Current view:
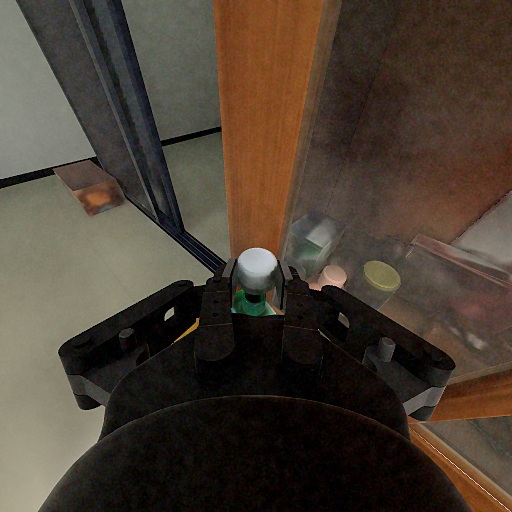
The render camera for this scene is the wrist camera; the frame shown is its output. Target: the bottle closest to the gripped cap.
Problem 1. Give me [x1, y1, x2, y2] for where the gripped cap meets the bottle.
[220, 230, 320, 330]
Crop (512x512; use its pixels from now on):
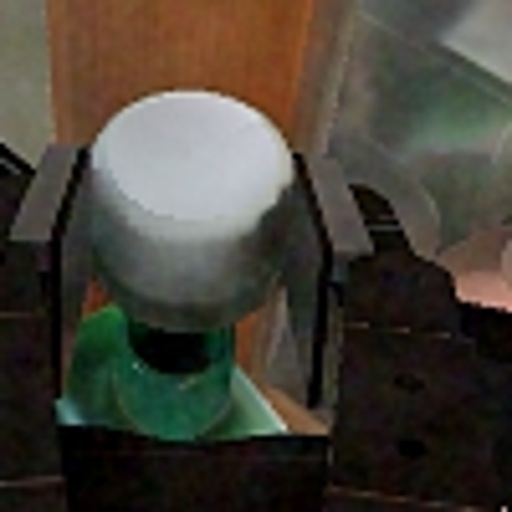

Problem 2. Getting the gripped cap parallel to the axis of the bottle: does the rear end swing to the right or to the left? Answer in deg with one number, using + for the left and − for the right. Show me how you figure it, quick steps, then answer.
Lower end at [186, 252]
20 mm back along its center line: [191, 171]
If it were straight, that would be at [193, 174]
The difference has a component of 2.4 px to the left
At about 6.68 px/mm, that's 2.4 / 6.68 = 0.4 mm
Its rear end leans asin(0.4 / 20) = 1° that way, so its lower end points to the right
Answer: -1

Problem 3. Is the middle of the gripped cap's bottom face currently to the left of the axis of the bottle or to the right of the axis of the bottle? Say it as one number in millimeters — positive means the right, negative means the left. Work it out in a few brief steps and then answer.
Lower end at [186, 252], bottle at [178, 331]
Gap along the axis ≈ 28.4 mm
Pushed straight on, it lands at [179, 342]
Its miss has a component of 1.8 px to the right
Scale that way ≈ 5.39 px/mm
Offset = 1.8 / 5.39 = 0.3 mm
Answer: 0.3

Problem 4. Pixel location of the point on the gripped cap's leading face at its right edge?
[281, 259]

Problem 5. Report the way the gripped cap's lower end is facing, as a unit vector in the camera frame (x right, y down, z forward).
[-0.03, 0.69, 0.72]
